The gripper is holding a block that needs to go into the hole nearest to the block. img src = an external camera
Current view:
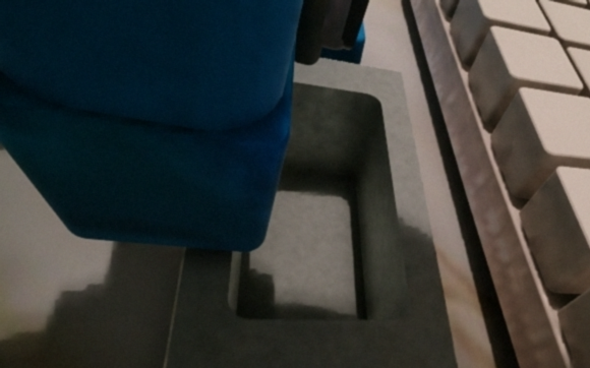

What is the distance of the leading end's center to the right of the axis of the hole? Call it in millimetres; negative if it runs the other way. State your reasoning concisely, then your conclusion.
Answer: Leading end at [192, 95], hole at [320, 181]
Gap along the axis ≈ 9.5 mm
Pushed straight in, it lands at [196, 130]
Its miss has a component of 126.0 px to the left
Scale that way ≈ 4.73 px/mm
Offset = 126.0 / 4.73 = 26.6 mm
So: -26.6
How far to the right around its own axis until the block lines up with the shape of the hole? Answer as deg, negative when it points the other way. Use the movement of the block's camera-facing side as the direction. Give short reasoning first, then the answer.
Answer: Across its leading end, its midline runs from [98, 77] to [275, 111]
Matched to the hole, that would run from [98, 78] to [275, 111]
So it's rolled about 1° to the left
So: 1
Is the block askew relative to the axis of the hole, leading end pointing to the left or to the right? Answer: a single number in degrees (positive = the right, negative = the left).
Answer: -4
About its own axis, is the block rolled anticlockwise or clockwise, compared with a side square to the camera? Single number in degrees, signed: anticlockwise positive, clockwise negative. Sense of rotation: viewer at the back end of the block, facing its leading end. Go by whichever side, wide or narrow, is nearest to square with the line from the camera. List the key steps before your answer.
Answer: Across its leading end, its midline runs from [98, 77] to [275, 111]
Square to the camera, that would run from [96, 90] to [274, 100]
So it's rolled about 10° clockwise
So: -10
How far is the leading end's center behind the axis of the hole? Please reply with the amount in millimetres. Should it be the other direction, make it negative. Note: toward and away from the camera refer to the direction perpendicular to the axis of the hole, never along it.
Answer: 11.8
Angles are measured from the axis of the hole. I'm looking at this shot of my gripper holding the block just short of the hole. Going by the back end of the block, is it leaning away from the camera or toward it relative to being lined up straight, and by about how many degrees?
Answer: Toward the camera, 14°
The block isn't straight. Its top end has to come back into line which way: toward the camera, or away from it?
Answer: away
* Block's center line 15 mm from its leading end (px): [188, 41]
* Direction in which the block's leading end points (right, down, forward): [-0.35, 0.32, 0.88]
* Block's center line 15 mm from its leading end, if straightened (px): [183, 26]
